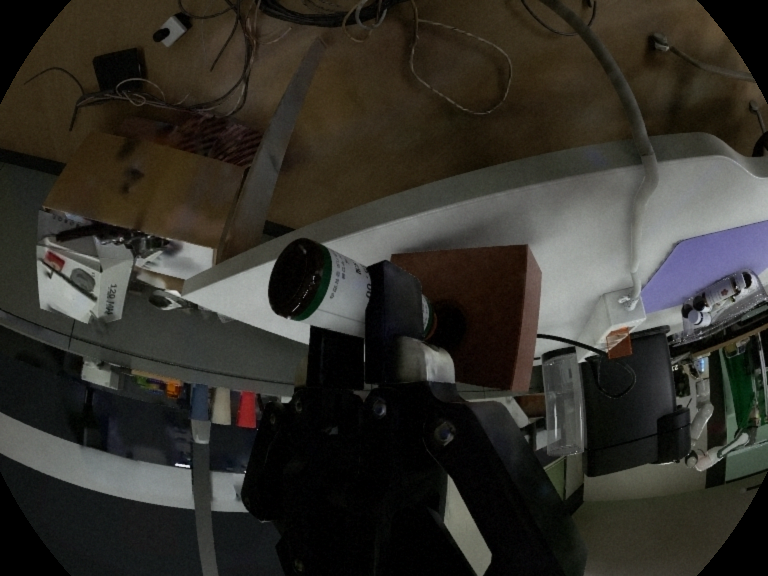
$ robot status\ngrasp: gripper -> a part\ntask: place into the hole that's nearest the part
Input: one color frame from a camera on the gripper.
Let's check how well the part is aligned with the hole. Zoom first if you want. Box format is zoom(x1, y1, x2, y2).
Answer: zoom(250, 190, 530, 470)
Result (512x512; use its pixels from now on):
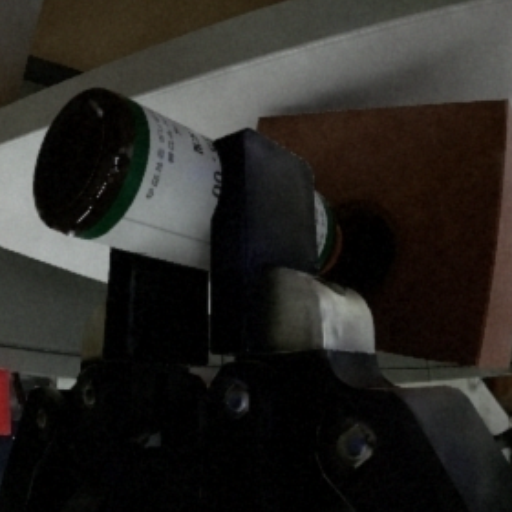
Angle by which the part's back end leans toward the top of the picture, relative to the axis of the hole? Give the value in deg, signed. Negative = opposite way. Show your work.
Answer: Leading end at (314, 244)
50 mm back along its center line: (163, 190)
If it were straight, that would be at (165, 181)
The difference has a component of 8.6 px toward the bottom of the picture
At about 5.61 px/mm, that's 8.6 / 5.61 = 1.5 mm
Its back end leans asin(1.5 / 50) = 2° that way, so its leading end points toward the top of the picture
Answer: -2
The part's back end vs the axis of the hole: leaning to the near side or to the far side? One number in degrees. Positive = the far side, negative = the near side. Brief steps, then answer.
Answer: If it were straight, the part would be seen about 35° from end-on
It's seen about 34° from end-on
Its back end leans 35 - 34 = 1° to the near side, so its leading end points to the far side
Answer: -1
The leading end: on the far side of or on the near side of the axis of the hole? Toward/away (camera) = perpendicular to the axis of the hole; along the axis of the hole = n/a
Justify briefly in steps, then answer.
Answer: Leading end at (314, 244), hole at (352, 251)
Gap along the axis ≈ 26.1 mm
Pushed straight in, it lands at (361, 264)
Its miss has a component of 14.2 px to the near side
Scale that way ≈ 2.98 px/mm
Offset = 14.2 / 2.98 = 4.8 mm
Answer: near side
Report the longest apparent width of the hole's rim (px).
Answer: 90 px
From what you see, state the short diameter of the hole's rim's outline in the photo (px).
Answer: 77 px
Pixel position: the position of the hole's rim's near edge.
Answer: (389, 267)
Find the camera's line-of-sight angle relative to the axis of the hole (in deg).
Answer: 31°
